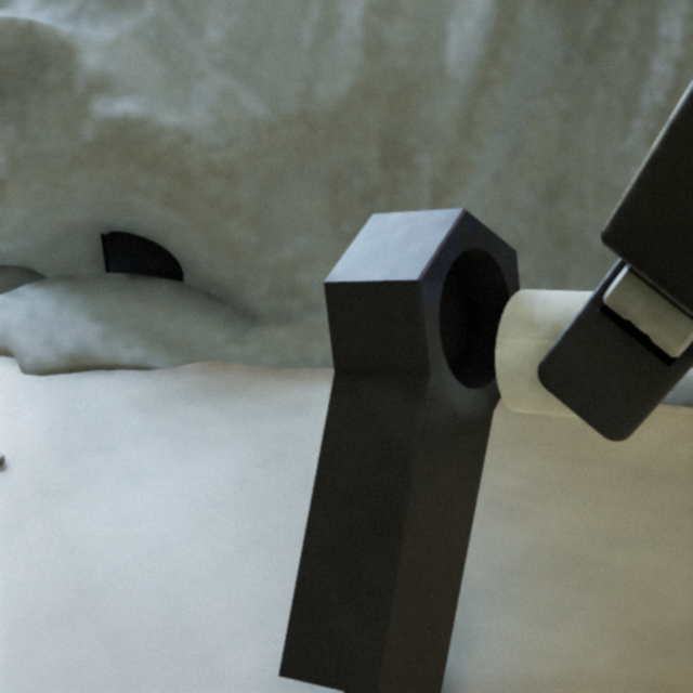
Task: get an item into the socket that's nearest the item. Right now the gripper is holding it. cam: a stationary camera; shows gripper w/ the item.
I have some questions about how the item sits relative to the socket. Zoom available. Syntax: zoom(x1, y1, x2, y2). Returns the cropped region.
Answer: zoom(383, 210, 693, 520)
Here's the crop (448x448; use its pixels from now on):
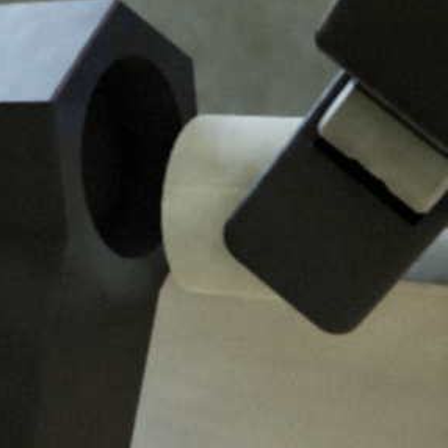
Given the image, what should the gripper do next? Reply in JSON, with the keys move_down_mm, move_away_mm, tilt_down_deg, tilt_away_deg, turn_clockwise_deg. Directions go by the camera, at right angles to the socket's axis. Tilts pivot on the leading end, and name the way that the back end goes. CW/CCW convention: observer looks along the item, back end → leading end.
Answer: {"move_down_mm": -6.7, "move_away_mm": -6.2, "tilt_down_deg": -3, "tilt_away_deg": -4, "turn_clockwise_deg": 0}
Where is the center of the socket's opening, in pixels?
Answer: [135, 157]
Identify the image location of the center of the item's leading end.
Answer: [200, 203]
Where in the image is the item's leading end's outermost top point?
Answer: [205, 114]
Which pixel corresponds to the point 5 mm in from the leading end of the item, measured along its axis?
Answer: [232, 205]
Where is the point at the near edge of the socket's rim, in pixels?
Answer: [80, 155]
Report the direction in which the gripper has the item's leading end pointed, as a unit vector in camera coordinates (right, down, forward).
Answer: [-0.84, -0.06, 0.54]
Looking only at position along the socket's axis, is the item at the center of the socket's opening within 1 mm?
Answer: No
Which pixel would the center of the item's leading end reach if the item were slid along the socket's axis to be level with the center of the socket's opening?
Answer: [155, 202]
